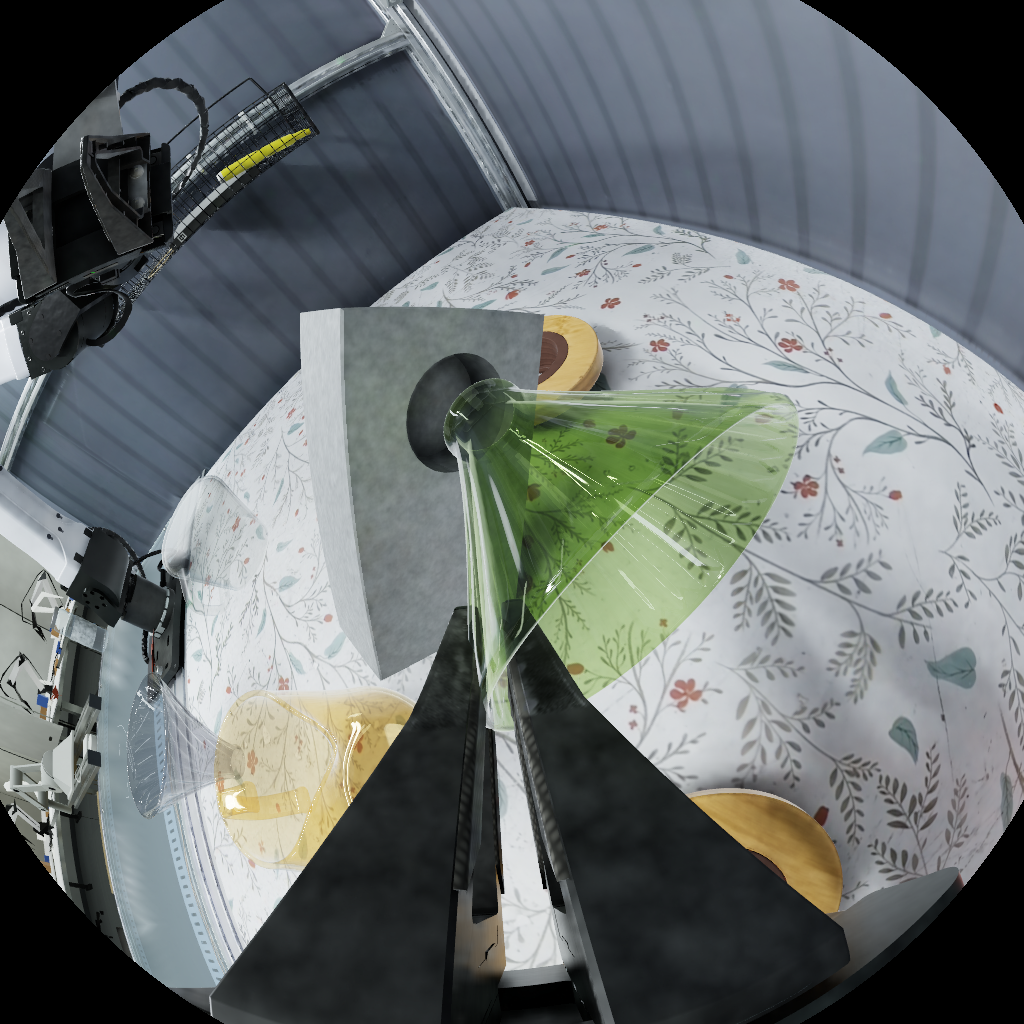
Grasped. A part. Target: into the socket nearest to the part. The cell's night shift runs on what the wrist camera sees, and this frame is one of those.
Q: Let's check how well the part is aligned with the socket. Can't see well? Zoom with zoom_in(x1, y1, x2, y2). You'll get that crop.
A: zoom_in(280, 230, 840, 790)
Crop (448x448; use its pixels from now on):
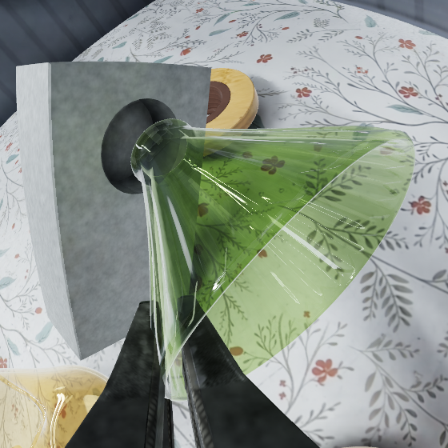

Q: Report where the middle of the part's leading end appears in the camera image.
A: (162, 151)

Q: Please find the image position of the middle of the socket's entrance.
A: (143, 147)

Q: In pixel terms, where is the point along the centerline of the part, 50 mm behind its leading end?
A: (242, 224)

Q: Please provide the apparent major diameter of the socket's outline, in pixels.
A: 98 px

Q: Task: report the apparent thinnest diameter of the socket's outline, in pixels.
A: 75 px

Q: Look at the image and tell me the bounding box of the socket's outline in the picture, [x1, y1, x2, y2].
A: [101, 98, 179, 193]

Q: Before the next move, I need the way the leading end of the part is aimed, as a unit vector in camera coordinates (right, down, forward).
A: [-0.54, -0.60, 0.58]

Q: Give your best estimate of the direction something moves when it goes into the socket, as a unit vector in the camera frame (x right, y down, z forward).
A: [-0.69, -0.38, 0.61]

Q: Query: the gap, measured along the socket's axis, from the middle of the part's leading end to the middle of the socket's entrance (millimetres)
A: 5.6 mm

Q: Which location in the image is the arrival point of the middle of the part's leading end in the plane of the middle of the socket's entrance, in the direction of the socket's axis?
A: (154, 148)

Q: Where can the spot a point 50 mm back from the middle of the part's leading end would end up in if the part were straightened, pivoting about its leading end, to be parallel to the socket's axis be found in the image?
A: (266, 189)

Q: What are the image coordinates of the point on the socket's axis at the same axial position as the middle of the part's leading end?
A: (152, 150)

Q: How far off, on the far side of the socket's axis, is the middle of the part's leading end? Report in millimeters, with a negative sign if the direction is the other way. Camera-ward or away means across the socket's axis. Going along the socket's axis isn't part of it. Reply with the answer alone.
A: 5.7

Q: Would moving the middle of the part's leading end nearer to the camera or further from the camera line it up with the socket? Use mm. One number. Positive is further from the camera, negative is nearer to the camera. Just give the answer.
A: -5.7

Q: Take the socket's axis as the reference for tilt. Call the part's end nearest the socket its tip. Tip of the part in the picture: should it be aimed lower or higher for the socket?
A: lower

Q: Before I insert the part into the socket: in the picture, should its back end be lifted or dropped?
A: Lifted

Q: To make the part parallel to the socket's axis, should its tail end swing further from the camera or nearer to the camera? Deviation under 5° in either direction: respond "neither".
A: neither
